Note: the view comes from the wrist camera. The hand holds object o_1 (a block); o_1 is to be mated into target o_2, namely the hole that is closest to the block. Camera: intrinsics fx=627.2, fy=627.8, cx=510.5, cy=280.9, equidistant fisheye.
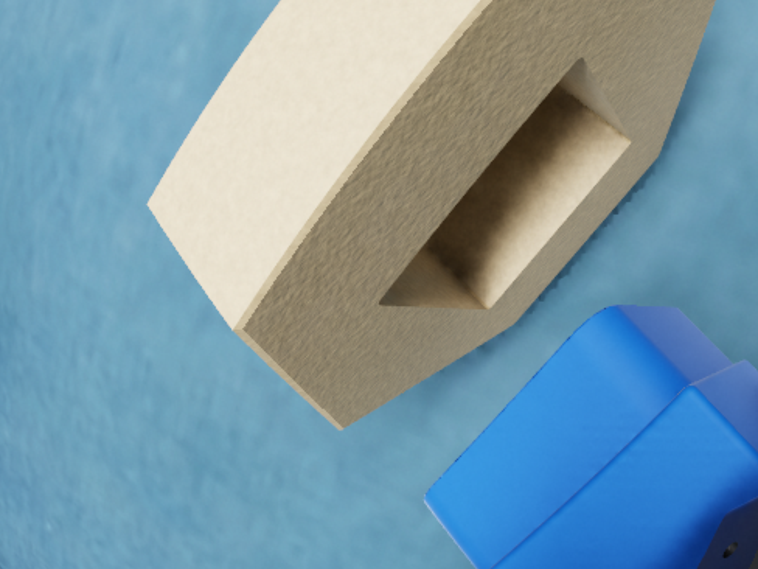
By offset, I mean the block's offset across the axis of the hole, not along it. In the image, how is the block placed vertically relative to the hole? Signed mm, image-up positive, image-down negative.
-27 mm
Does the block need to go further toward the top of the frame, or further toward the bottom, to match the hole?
Further toward the top
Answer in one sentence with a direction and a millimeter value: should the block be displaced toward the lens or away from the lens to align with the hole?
It should be displaced 3 mm away from the lens.
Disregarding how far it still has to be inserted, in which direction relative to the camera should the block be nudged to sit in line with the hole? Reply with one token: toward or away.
away
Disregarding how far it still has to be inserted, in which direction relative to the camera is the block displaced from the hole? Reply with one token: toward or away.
toward
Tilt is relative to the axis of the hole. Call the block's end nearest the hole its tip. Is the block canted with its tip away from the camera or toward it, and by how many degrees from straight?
Tip away from the camera, 7°
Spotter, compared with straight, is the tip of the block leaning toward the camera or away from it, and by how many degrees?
Away from the camera, 7°
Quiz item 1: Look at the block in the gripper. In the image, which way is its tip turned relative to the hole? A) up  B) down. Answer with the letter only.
A
